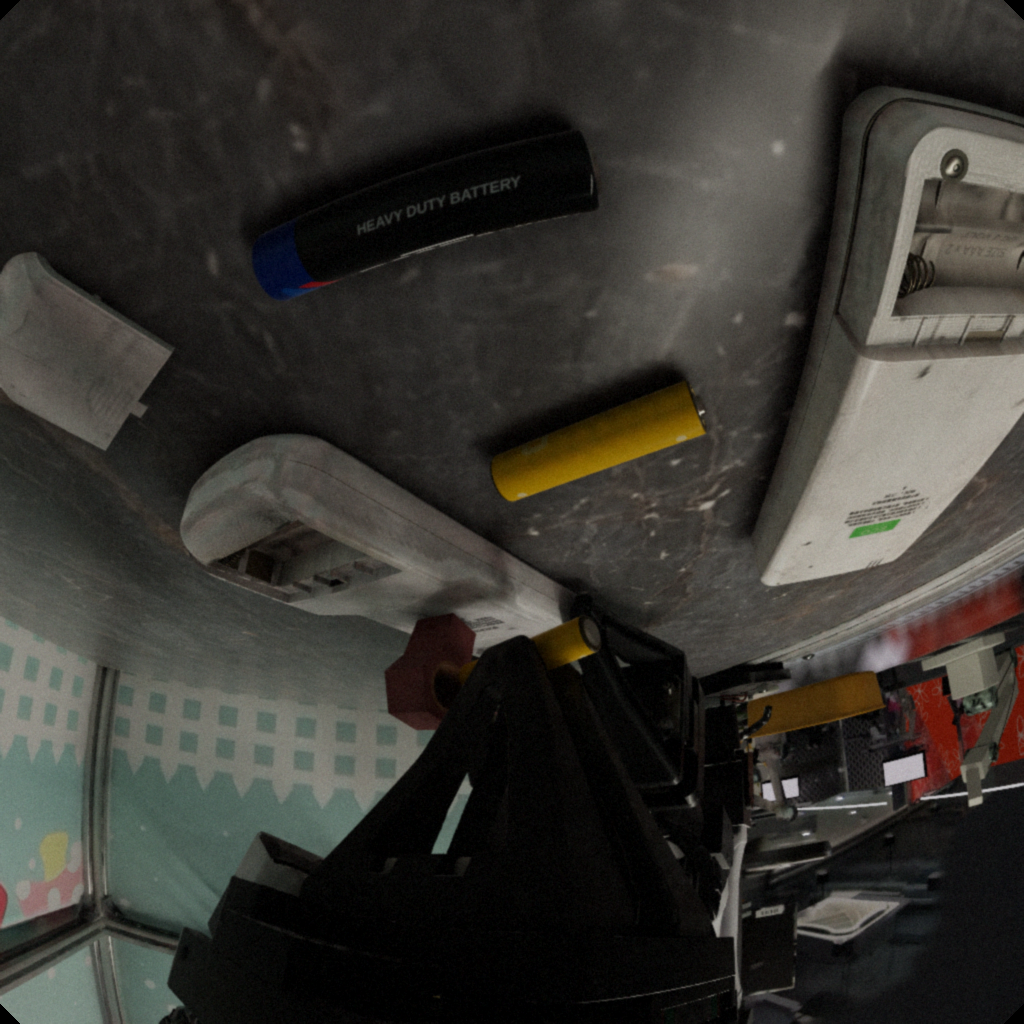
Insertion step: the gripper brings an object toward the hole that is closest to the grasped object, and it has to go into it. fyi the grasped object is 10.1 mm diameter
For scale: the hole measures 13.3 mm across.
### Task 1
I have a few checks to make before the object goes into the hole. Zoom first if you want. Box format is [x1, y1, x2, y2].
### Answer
[380, 570, 600, 790]
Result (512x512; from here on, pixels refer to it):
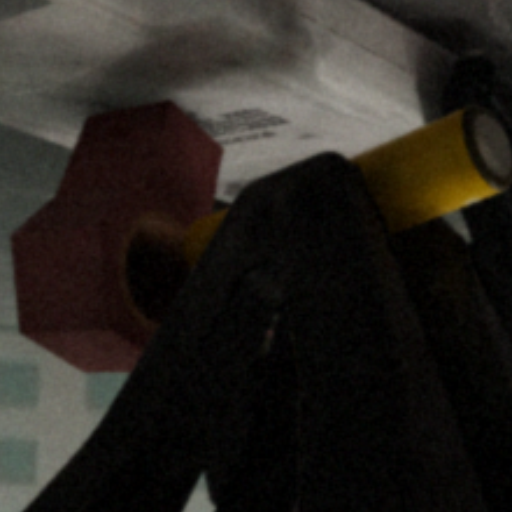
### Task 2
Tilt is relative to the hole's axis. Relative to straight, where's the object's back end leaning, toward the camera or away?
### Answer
It's leaning toward the camera.
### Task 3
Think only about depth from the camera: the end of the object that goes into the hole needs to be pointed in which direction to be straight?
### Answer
Toward the camera
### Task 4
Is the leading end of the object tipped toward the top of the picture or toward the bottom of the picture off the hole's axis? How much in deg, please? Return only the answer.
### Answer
11° down
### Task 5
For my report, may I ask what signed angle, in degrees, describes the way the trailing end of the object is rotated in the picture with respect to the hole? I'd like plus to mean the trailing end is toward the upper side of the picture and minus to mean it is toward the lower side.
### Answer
+11°
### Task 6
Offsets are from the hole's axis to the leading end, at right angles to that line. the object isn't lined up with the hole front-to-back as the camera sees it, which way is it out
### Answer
back, away from the camera
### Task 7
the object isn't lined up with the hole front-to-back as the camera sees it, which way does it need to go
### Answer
forward, toward the camera
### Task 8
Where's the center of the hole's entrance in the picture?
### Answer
(160, 272)
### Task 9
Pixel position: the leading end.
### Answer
(203, 259)
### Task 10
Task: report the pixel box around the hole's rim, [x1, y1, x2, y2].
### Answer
[125, 221, 193, 324]
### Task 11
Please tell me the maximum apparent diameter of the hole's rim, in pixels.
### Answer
104
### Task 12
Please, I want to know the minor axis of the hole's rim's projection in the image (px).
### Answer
67
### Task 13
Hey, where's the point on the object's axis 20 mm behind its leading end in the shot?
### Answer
(327, 213)
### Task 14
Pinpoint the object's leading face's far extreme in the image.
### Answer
(227, 256)
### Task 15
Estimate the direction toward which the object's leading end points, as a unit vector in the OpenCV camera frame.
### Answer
[-0.78, 0.46, 0.43]
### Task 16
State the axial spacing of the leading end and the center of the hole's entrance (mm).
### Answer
3.1
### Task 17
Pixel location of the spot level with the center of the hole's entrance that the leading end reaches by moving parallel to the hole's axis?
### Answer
(184, 261)
